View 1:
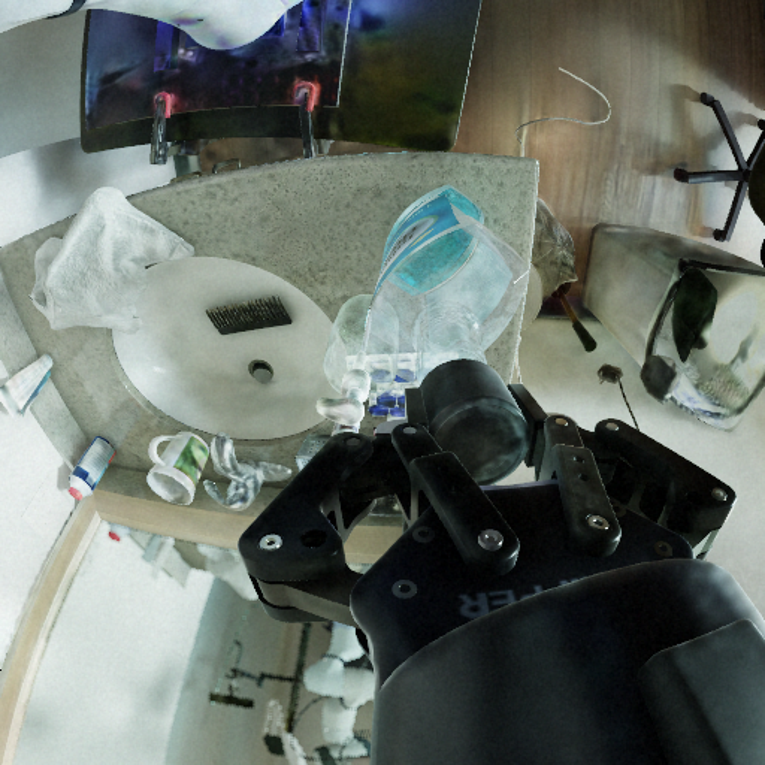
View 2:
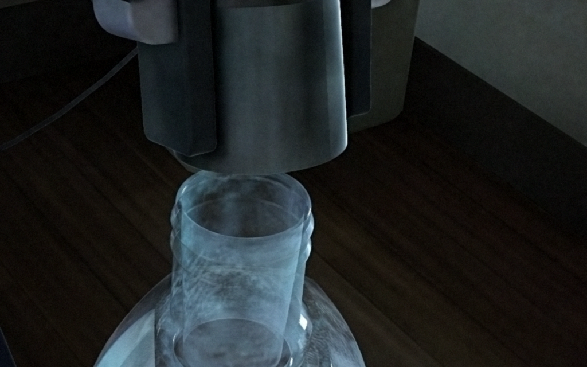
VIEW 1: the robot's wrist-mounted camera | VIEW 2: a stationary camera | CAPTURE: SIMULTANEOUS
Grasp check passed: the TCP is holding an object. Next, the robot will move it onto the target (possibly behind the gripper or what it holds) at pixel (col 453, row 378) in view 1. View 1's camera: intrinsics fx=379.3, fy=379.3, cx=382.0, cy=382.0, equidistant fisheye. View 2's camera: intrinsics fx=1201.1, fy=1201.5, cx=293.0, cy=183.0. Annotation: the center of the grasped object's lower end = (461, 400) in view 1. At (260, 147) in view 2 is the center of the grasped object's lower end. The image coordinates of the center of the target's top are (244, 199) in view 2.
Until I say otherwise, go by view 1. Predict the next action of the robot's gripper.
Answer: Swing the object's back end 5.8° left and 15.2° to the far side, pivoting on its leading end. Move the object 2.6 mm left and 1.7 mm to the near side. Then slide it straight on.
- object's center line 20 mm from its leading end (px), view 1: (469, 419)
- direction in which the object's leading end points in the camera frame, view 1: [0.02, -0.37, 0.93]
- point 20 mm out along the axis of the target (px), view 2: (249, 132)
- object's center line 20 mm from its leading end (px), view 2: (256, 68)
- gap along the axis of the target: 15.5 mm
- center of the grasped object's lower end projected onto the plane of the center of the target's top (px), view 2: (256, 198)
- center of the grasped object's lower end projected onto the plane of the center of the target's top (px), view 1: (458, 380)

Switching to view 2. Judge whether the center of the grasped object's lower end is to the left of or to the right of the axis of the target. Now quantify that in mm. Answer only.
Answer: 3.0 mm right

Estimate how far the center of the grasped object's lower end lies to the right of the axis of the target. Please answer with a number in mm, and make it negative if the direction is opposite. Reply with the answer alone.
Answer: 3.0
